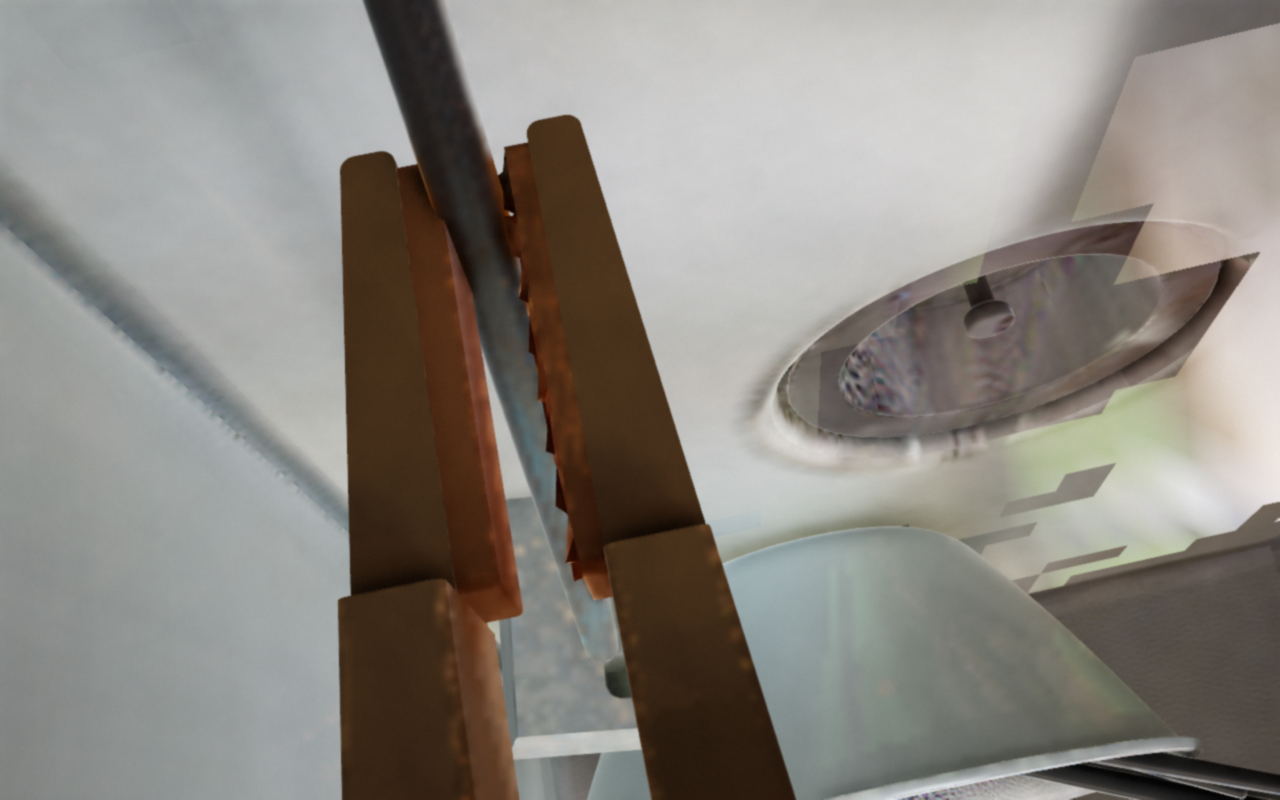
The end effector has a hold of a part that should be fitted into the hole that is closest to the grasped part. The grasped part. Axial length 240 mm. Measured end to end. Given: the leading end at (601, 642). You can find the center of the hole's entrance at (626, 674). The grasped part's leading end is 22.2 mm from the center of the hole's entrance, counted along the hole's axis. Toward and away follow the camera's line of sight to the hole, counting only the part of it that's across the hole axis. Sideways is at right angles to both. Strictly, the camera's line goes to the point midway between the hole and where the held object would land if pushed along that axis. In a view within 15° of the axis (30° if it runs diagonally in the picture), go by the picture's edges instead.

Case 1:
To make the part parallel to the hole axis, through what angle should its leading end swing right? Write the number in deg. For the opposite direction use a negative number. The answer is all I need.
-7
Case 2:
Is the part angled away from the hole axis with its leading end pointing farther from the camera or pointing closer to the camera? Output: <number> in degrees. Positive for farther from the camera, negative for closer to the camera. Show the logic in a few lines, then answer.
Leading end at (601, 642)
50 mm back along its center line: (585, 591)
If it were straight, that would be at (640, 569)
The difference has a component of 44.3 px closer to the camera
At about 5.14 px/mm, that's 44.3 / 5.14 = 8.6 mm
Its back end leans asin(8.6 / 50) = 10° that way, so its leading end points farther from the camera
=> 10
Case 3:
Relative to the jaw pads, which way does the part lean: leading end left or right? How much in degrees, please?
1° left
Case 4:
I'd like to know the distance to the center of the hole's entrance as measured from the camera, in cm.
29.6 cm
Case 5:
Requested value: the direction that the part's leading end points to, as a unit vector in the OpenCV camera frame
[0.03, 0.37, 0.93]
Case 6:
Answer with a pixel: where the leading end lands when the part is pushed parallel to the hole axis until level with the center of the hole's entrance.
(588, 668)
